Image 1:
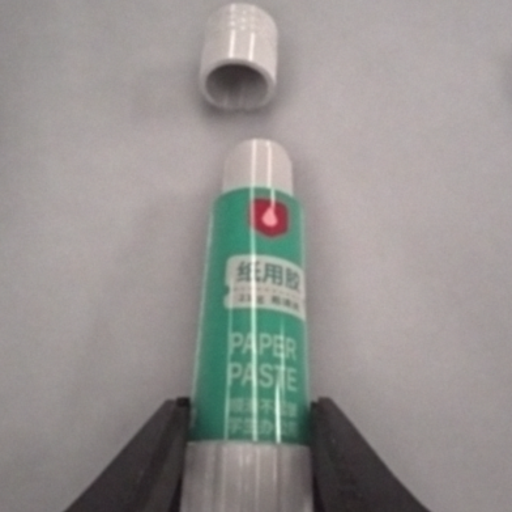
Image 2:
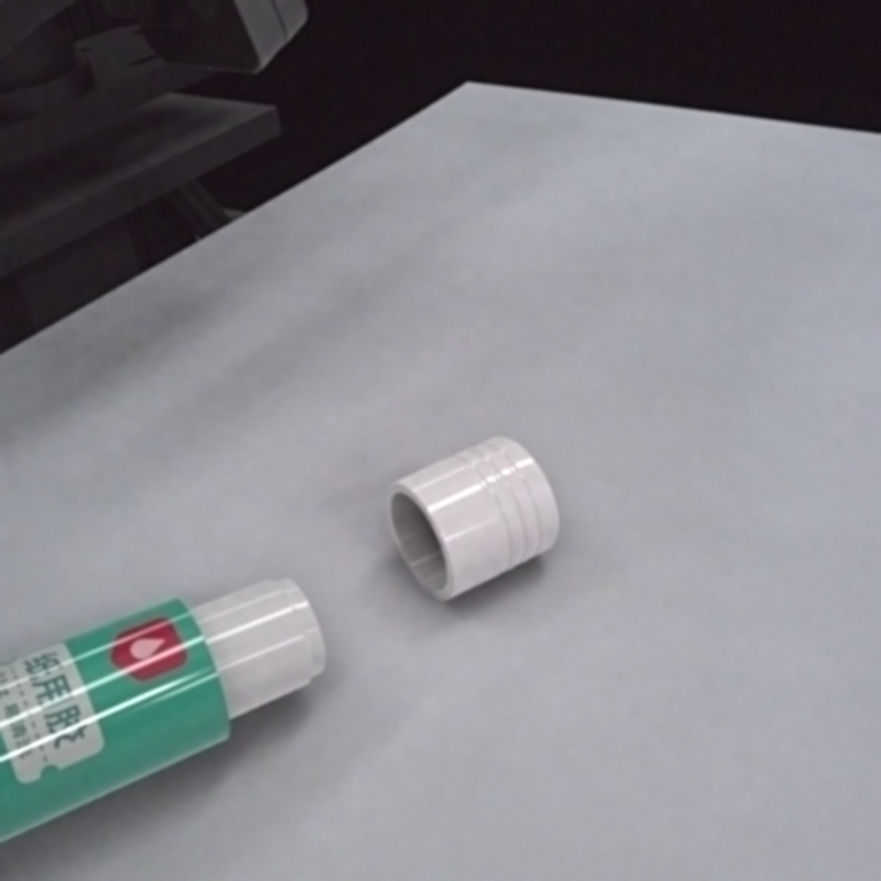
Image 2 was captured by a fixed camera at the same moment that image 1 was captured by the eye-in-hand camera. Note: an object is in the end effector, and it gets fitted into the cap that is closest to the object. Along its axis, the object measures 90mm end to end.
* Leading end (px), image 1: (258, 158)
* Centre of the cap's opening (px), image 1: (236, 87)
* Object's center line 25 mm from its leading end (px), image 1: (256, 232)
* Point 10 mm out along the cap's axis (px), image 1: (234, 111)
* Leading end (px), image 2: (302, 625)
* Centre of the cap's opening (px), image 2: (418, 541)
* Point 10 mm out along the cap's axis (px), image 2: (373, 562)
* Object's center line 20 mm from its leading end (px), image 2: (194, 670)
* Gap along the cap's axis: 29.1 mm
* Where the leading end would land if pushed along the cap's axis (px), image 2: (441, 557)
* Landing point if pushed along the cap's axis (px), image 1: (262, 84)

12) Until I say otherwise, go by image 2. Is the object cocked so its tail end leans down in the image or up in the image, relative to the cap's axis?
Up

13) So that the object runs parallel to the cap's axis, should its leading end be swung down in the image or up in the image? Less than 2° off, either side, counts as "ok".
Up

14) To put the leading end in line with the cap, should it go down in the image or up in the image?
Up

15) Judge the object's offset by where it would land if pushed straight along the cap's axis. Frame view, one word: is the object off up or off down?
down

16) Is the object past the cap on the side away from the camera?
No

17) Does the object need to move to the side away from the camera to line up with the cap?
Yes

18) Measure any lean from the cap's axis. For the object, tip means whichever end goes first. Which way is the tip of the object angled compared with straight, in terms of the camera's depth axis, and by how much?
Away from the camera, 5°

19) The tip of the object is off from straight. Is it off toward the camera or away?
away
